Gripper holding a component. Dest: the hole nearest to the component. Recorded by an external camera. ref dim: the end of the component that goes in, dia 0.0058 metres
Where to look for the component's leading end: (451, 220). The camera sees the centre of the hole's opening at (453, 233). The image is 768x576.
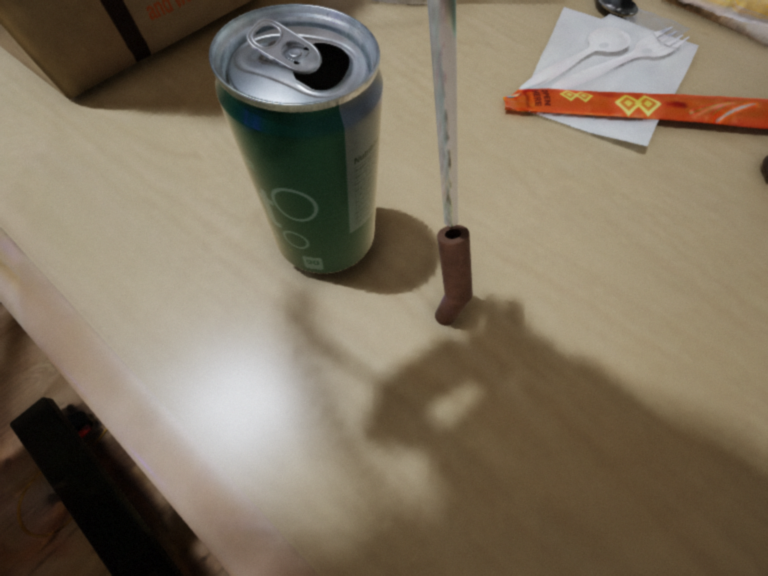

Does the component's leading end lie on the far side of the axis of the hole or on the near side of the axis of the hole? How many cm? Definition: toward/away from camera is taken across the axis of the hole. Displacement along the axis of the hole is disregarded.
0.01 cm to the far side
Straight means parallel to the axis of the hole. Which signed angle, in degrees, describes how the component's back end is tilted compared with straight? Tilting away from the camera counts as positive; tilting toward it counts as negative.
-19.5°
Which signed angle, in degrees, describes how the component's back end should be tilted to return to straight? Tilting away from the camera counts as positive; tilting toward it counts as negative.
+19.5°
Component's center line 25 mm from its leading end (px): (449, 174)
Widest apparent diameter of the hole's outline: 17 px
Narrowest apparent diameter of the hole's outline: 10 px
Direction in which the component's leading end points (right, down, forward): [0.20, 0.44, 0.88]
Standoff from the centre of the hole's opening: 0.64 cm
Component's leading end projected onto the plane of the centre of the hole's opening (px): (452, 233)
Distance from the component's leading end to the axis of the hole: 0.03 cm
